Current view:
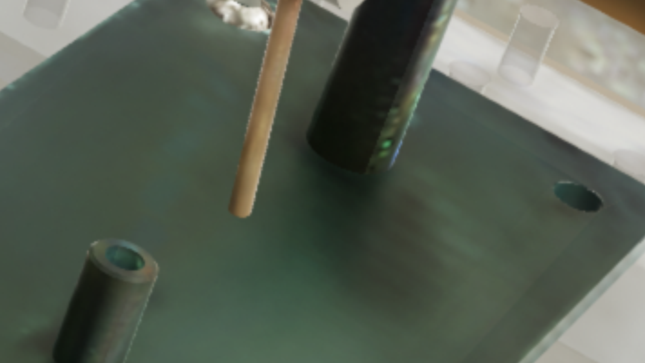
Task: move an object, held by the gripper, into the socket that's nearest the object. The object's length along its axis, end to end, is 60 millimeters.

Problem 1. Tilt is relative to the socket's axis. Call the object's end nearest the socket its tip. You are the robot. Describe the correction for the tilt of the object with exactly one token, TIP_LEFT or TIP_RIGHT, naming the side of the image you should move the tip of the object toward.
TIP_LEFT
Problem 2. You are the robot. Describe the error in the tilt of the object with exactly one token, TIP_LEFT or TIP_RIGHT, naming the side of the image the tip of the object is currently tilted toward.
TIP_RIGHT
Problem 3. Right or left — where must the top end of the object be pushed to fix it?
It must be pushed to the right.
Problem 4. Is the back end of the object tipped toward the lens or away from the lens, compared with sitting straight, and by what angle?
Away from the lens, 3°
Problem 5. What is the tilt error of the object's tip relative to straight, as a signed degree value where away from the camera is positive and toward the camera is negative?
-3°
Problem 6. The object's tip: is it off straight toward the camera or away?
Toward, by 3°.
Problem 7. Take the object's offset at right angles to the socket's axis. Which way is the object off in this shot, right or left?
It's off to the right.
